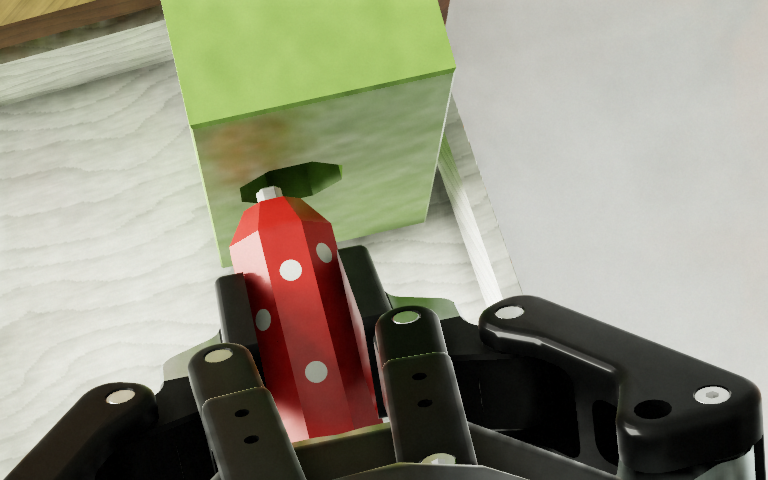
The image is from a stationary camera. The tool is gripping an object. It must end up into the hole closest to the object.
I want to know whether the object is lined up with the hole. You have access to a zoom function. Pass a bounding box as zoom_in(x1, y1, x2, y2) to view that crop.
zoom_in(80, 70, 490, 480)
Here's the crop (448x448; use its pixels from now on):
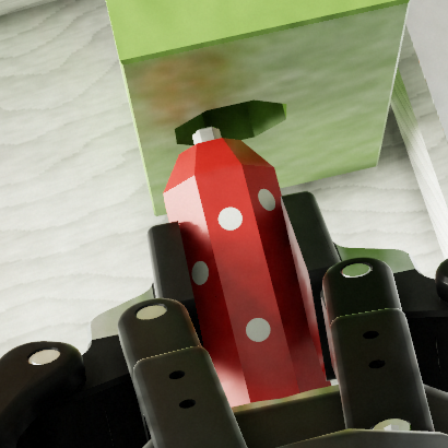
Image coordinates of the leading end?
(205, 131)
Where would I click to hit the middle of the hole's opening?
(231, 124)
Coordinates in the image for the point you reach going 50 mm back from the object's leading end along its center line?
(266, 373)
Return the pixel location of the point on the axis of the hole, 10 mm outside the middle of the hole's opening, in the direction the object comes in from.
(242, 170)
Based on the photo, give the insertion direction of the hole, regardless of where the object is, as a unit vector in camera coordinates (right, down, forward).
[-0.24, -0.93, 0.27]
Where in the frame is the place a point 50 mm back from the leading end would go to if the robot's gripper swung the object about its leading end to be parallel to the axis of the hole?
(264, 375)
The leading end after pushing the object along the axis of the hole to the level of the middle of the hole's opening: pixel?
(203, 125)
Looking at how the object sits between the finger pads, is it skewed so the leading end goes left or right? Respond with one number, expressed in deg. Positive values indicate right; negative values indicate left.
-2
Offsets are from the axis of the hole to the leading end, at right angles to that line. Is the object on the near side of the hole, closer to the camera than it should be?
Yes
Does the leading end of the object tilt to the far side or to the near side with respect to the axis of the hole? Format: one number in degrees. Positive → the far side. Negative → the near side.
1
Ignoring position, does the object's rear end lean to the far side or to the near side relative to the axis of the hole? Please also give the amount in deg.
Near side, 1°
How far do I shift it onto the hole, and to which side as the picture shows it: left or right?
5.3 mm to the right
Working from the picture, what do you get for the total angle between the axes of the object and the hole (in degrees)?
2°
